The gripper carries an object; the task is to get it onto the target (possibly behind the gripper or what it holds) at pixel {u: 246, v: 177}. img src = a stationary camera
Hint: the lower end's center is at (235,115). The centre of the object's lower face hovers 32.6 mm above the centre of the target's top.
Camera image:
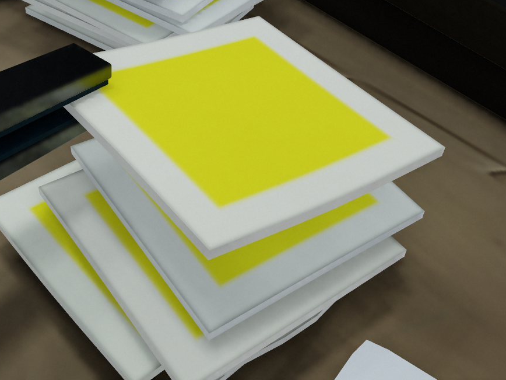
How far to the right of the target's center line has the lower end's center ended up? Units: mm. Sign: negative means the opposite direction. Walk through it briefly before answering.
Lower end at (235,115), target at (246,177)
Gap along the axis ≈ 32.6 mm
Pushed straight on, it lands at (231,179)
Its miss has a component of 14.9 px to the left
Scale that way ≈ 2.52 px/mm
Offset = 14.9 / 2.52 = 5.9 mm
Answer: -5.9
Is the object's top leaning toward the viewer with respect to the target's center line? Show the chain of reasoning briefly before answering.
If it were straight, the object would be seen about 51° from end-on
It's seen about 55° from end-on
Its top leans 55 - 51 = 4° away from the viewer, so its lower end points toward the viewer
Answer: No
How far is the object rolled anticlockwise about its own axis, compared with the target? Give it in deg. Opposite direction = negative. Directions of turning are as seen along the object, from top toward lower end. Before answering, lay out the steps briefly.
Across its lower end, its midline runs from (107,160) to (336,80)
Matched to the target, that would run from (104,156) to (340,83)
So it's rolled about 3° anticlockwise
Answer: 3
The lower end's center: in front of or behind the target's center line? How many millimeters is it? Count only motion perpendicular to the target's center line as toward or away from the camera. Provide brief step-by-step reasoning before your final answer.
Lower end at (235,115), target at (246,177)
Gap along the axis ≈ 32.6 mm
Pushed straight on, it lands at (231,179)
Its miss has a component of 3.0 px toward the viewer
Scale that way ≈ 1.76 px/mm
Offset = 3.0 / 1.76 = 1.7 mm
Answer: In front, 1.7 mm
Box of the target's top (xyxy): [69, 74, 428, 334]
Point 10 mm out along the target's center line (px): (248,159)
